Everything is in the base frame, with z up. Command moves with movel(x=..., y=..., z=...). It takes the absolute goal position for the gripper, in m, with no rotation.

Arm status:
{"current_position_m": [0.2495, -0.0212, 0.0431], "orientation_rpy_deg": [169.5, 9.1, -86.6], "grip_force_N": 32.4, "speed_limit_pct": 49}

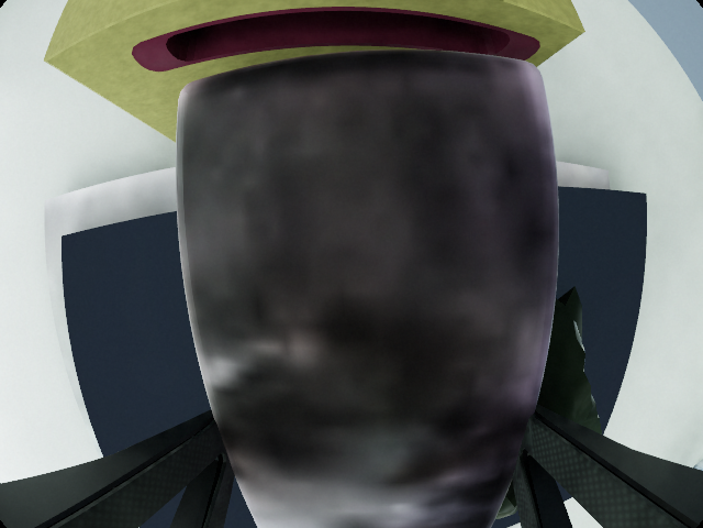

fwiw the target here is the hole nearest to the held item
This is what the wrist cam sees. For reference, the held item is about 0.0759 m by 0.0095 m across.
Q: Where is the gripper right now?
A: [0.2495, -0.0212, 0.0431]
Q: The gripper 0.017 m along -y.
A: movel(x=0.2495, y=-0.0382, z=0.0431)
